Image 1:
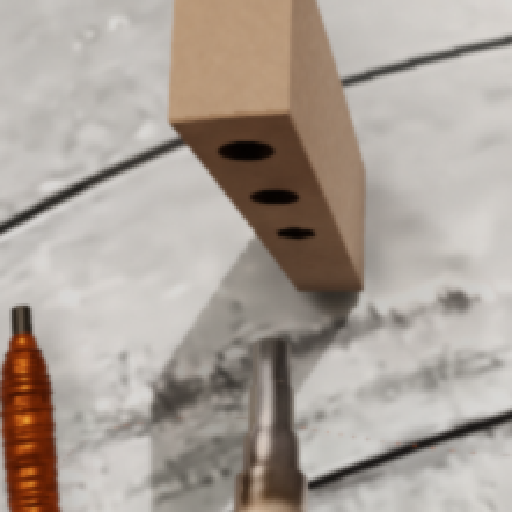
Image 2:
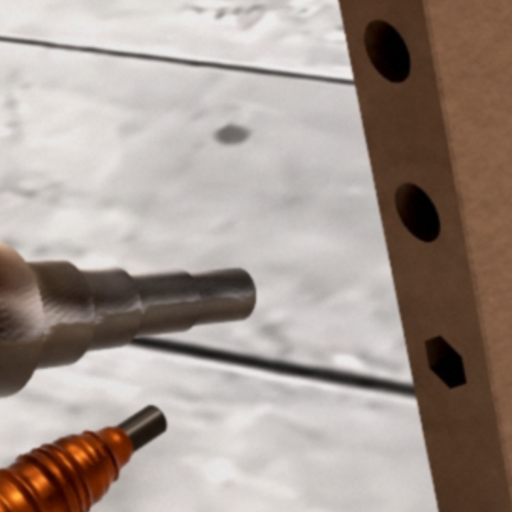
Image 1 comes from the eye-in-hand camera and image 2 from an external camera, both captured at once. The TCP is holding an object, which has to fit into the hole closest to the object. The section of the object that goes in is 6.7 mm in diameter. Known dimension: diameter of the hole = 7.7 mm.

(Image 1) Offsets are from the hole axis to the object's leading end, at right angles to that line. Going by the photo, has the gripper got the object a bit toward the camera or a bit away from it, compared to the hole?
A bit toward the camera, 3 mm.
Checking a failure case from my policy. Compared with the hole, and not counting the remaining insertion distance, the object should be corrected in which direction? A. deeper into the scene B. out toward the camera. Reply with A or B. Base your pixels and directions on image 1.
A
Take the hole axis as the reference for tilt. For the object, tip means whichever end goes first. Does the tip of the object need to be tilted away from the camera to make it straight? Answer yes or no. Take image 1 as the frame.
no
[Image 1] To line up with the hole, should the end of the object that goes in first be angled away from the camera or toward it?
toward
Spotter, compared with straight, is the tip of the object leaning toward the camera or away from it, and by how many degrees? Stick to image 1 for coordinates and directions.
Away from the camera, 24.5°
